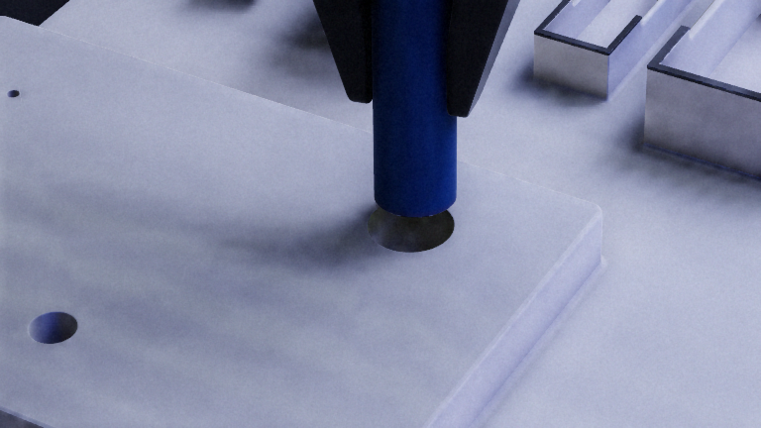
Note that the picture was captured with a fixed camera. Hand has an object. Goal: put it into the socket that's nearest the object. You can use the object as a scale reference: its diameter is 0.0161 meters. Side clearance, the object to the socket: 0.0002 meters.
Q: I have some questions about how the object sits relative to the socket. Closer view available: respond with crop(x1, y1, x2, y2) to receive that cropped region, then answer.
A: crop(230, 0, 610, 380)
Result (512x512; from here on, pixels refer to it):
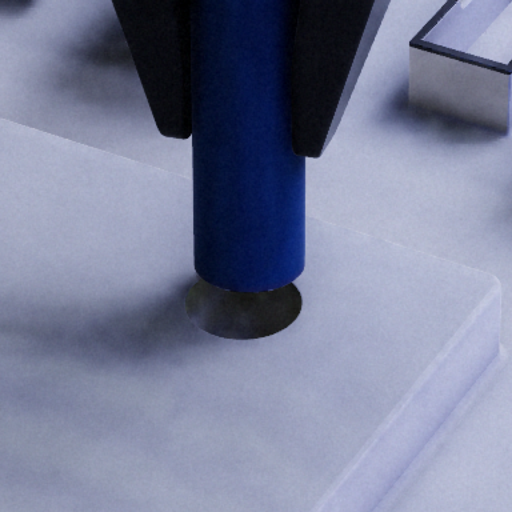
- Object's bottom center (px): (249, 265)
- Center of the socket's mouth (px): (243, 302)
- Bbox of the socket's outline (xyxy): [186, 267, 300, 338]
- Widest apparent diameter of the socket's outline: 114 px
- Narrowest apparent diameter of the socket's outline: 71 px
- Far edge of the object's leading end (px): (248, 237)
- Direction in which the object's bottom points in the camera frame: [0.01, 0.85, 0.52]
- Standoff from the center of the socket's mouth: 4.4 mm
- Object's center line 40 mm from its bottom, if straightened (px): (244, 35)
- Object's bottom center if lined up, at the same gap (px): (243, 278)
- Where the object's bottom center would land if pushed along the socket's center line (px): (250, 289)
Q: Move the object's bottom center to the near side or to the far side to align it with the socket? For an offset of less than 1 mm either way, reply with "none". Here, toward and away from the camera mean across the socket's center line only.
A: Near side
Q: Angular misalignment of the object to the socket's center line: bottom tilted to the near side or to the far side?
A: Near side
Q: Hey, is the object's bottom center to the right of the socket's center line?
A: Yes
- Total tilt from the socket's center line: 6°
